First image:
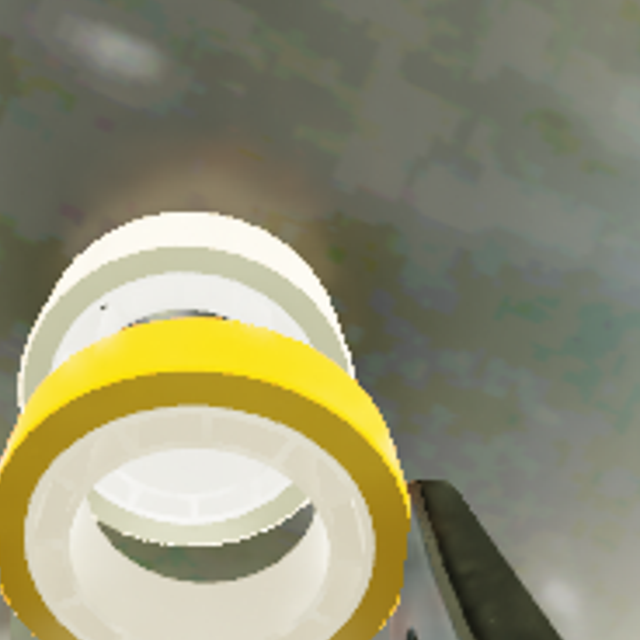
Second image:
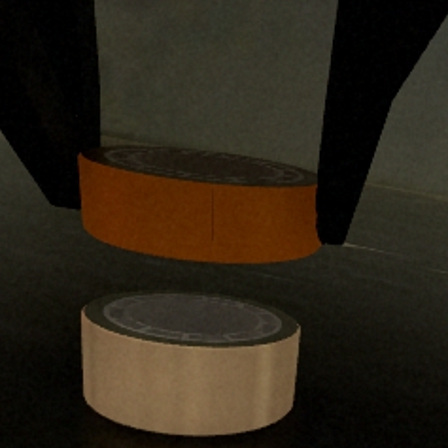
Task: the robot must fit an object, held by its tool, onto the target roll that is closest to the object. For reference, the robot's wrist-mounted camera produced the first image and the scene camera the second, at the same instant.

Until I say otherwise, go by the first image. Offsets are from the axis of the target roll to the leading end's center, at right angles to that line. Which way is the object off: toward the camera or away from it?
Away from the camera, 3.2 mm.
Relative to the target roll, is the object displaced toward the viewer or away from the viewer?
Away from the viewer
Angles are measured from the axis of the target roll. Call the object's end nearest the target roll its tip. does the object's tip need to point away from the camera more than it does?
yes
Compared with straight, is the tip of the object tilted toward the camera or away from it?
The tip is tilted 4° toward the camera.
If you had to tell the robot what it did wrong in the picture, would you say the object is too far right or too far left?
I'd say it's too far right.
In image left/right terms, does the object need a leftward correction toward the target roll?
Yes
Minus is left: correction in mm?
-2.3 mm
